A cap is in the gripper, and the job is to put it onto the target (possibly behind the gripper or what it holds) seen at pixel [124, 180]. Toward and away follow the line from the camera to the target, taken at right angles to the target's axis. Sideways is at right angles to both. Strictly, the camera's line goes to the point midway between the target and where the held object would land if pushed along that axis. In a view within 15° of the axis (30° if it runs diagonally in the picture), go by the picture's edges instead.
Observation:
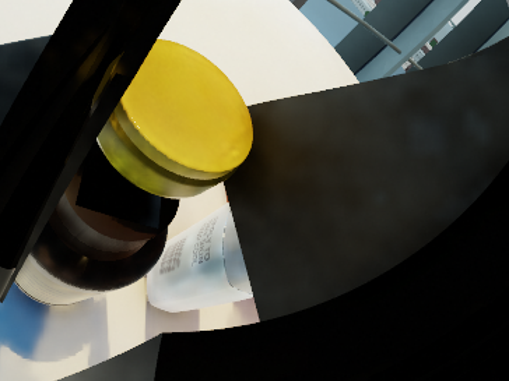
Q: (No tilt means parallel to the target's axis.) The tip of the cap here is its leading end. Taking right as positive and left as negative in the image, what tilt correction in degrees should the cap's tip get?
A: 3°
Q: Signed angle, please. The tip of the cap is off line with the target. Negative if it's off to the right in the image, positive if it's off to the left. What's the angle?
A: 3°
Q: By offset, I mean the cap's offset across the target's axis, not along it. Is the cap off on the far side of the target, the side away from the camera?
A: Yes
